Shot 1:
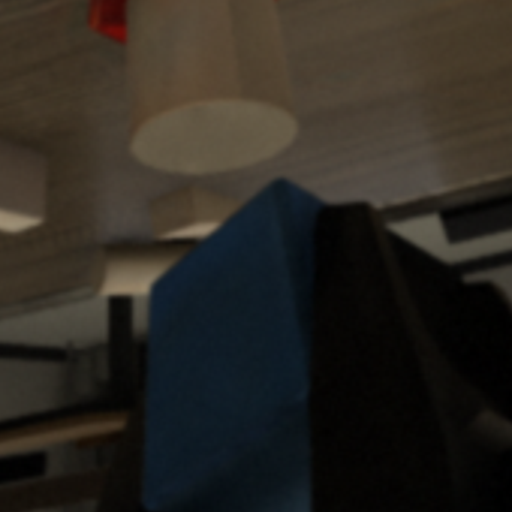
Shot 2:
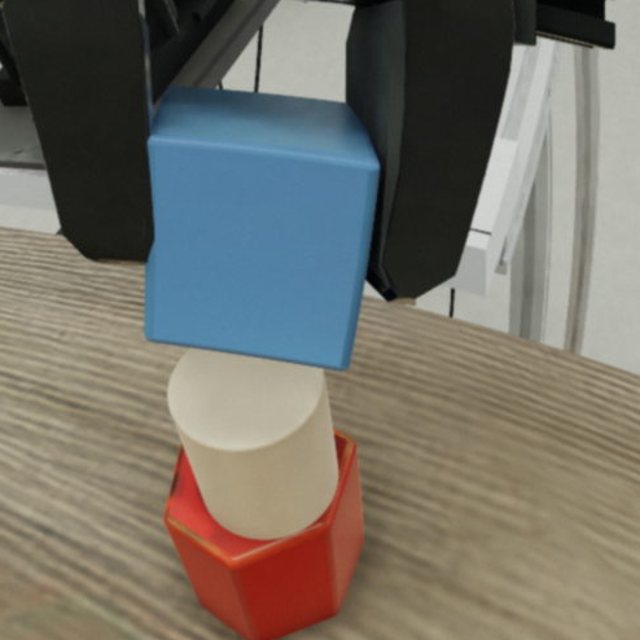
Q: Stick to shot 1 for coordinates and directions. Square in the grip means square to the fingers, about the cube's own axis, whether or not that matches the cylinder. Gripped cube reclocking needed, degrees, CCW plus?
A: +6°
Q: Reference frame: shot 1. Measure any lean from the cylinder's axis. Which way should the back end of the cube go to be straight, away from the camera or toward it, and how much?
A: Away from the camera, 24 degrees.
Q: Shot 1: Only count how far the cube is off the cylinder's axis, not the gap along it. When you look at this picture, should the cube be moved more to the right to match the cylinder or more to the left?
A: left
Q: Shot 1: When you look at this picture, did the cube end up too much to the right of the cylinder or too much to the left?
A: right
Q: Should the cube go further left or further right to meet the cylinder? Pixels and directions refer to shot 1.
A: left
